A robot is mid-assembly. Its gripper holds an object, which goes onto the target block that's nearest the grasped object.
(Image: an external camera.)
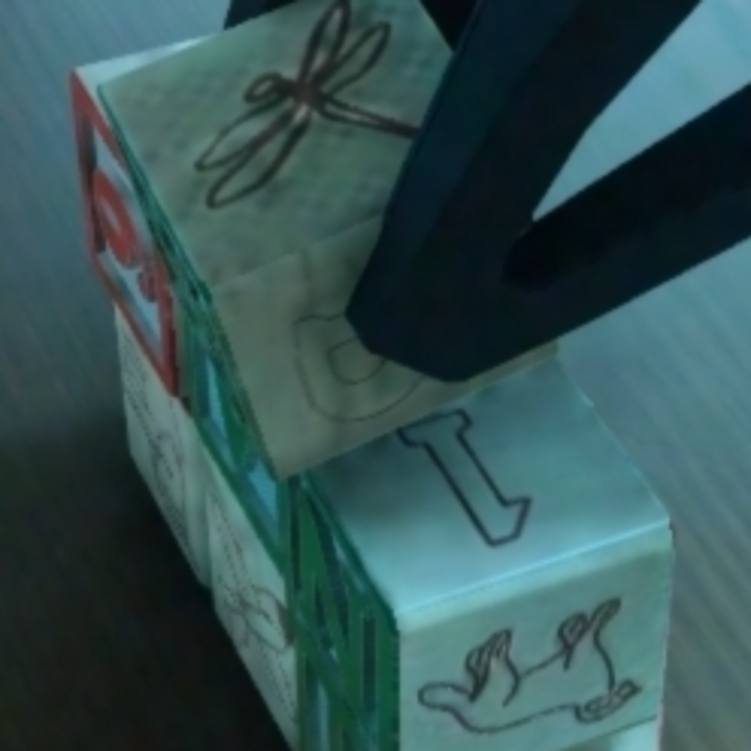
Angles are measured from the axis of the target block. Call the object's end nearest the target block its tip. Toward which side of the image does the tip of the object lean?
Right

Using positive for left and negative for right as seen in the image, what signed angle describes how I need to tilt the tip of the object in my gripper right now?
10°

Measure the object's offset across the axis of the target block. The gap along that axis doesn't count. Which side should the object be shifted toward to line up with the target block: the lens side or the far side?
the lens side

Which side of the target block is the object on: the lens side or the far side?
the far side

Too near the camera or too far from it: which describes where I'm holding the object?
Too far from it.

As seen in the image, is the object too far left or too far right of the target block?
Too far left

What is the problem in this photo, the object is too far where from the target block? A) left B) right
A

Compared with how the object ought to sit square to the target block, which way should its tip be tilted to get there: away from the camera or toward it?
Toward it
